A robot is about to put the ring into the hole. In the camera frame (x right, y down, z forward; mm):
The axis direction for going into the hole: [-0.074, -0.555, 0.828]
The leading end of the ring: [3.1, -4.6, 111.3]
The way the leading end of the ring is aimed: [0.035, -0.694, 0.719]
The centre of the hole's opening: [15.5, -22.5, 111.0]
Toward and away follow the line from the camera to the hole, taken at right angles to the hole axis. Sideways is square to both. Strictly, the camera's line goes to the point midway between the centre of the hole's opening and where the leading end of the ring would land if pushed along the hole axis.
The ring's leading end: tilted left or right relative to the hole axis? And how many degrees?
9 degrees right
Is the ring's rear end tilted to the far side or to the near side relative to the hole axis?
Far side
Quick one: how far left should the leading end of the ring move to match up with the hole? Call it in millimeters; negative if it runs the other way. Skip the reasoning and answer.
-17.2
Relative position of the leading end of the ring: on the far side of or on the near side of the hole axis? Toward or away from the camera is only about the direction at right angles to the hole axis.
Far side
